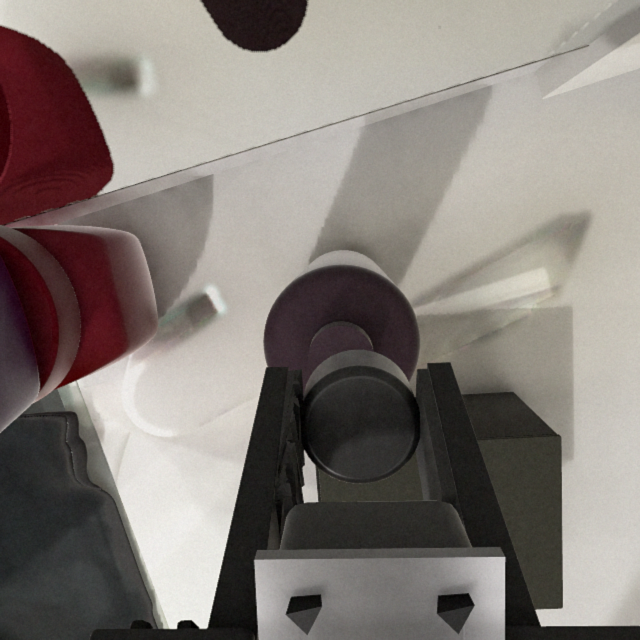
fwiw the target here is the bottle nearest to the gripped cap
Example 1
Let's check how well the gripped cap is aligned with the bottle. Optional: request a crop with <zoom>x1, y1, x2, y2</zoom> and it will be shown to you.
<zoom>210, 270, 430, 490</zoom>
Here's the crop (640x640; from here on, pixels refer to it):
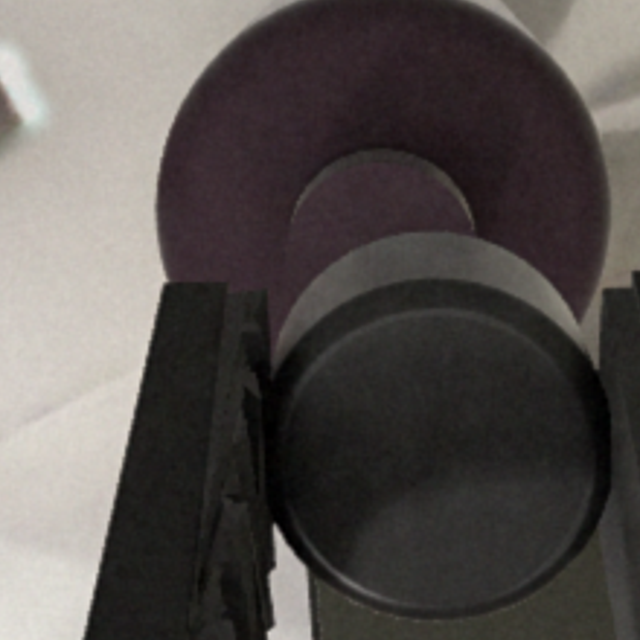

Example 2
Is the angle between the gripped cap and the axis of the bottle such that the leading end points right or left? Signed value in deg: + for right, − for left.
0

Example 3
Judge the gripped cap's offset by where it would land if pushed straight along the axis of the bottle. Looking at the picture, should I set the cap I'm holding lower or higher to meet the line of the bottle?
higher

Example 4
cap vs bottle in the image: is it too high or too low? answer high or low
low
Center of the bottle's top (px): (381, 257)
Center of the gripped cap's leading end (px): (429, 385)
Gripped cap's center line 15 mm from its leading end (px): (433, 432)
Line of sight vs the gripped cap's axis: 17°
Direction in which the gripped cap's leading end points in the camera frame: [0.04, -0.16, 0.99]

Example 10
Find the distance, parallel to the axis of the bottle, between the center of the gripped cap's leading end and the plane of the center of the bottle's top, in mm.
Can't tell exactly from nearly end-on: roughly 36 to 60 mm. A look from the side would help.
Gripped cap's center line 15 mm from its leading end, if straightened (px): (433, 431)
